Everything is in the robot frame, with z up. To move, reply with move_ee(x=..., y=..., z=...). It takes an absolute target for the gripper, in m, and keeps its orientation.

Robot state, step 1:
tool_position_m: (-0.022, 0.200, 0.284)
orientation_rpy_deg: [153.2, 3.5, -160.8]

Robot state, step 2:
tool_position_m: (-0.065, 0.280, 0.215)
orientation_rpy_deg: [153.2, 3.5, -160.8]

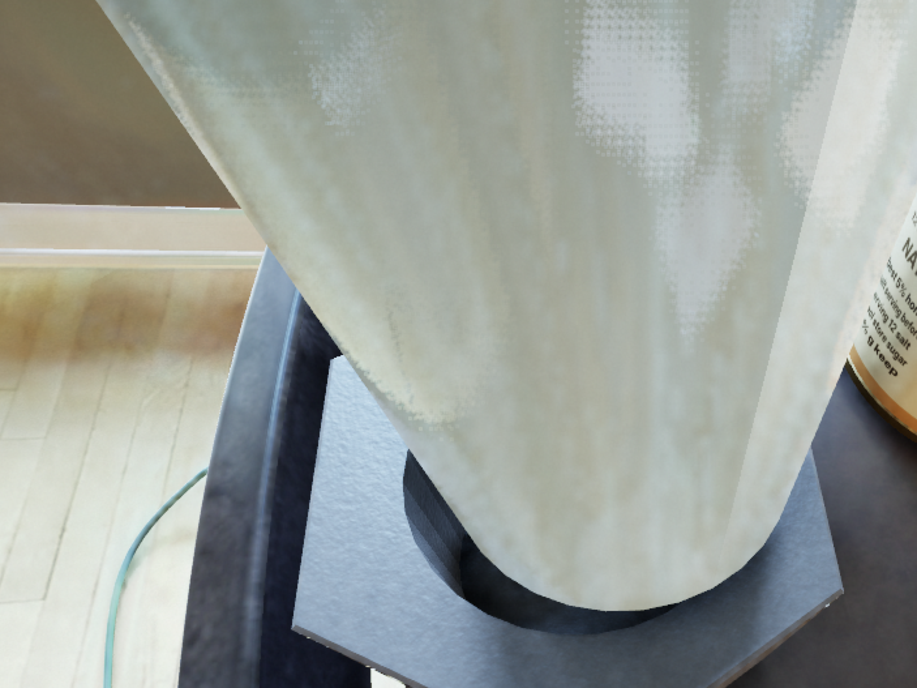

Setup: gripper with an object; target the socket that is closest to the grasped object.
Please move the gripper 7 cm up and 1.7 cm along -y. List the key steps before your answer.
Now at (-0.065, 0.280, 0.215)
Move by (0.000, -0.017, 0.070)
x: -0.065 + 0.000 = -0.065
y: 0.280 - 0.017 = 0.263
z: 0.215 + 0.070 = 0.285
Answer: move_ee(x=-0.065, y=0.263, z=0.285)

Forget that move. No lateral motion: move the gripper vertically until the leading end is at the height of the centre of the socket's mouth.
move_ee(x=-0.065, y=0.280, z=0.211)

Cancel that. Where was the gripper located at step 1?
(-0.022, 0.200, 0.284)
